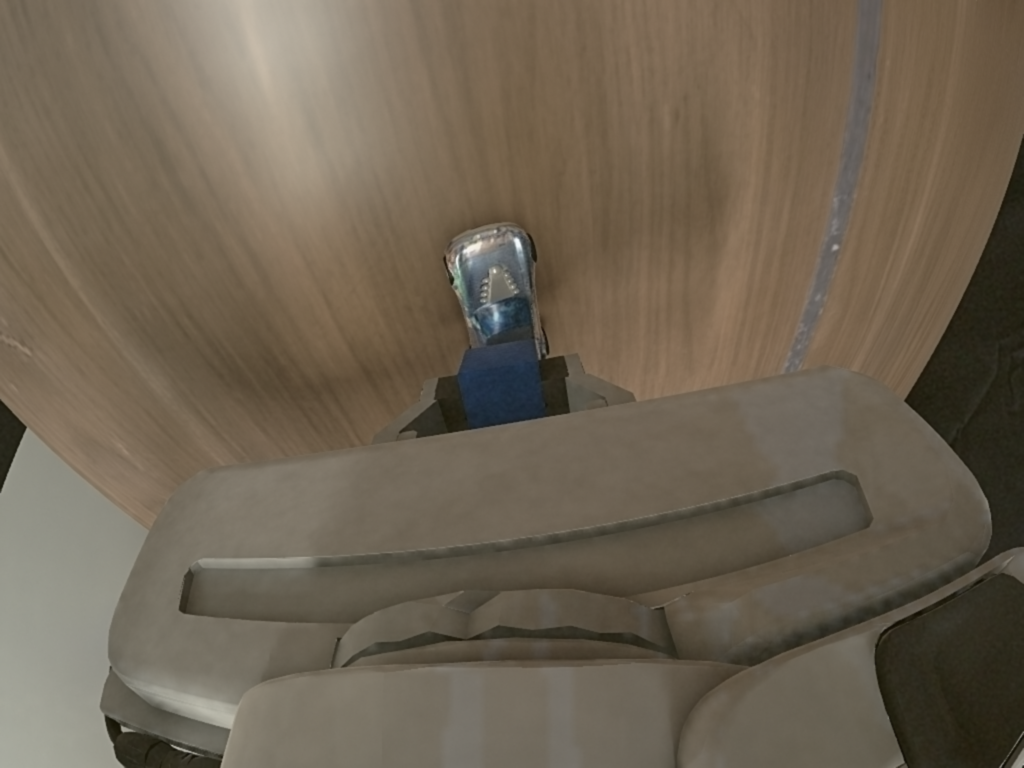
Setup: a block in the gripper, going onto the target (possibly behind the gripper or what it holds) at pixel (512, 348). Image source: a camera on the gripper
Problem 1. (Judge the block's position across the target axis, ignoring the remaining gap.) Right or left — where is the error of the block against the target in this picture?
Left

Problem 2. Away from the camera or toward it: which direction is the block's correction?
Away from the camera.

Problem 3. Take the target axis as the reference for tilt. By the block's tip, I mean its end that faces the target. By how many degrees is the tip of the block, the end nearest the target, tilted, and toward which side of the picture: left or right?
7° to the right

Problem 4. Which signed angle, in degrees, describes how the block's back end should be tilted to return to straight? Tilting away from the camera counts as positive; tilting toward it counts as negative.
+27°

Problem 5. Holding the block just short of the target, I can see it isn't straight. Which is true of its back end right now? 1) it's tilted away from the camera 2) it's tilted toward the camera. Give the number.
2
